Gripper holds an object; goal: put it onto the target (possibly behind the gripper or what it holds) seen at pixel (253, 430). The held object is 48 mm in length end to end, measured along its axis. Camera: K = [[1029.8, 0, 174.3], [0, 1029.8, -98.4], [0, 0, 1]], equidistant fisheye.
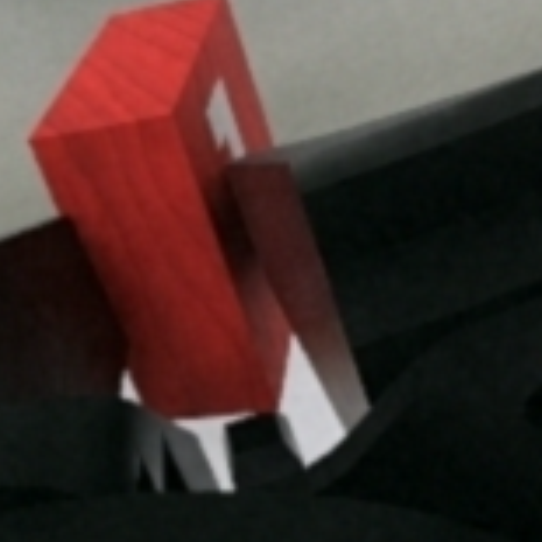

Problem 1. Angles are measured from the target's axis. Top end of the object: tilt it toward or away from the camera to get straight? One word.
toward
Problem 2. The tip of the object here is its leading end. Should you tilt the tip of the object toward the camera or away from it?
away
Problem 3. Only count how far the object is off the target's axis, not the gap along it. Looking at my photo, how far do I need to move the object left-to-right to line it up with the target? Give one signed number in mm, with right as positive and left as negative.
-3 mm
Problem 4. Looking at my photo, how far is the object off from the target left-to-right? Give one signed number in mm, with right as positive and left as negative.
+3 mm
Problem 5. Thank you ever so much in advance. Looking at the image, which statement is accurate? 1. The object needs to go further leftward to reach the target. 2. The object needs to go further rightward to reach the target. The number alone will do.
1
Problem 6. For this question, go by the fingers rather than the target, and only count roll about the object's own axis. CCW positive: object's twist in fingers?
-14°
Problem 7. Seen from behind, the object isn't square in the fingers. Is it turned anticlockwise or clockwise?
clockwise
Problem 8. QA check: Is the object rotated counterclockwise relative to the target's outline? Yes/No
No
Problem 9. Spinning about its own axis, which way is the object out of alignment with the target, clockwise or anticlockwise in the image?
It's out clockwise.
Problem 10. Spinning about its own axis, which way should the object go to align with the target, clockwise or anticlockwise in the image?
It should go anticlockwise.
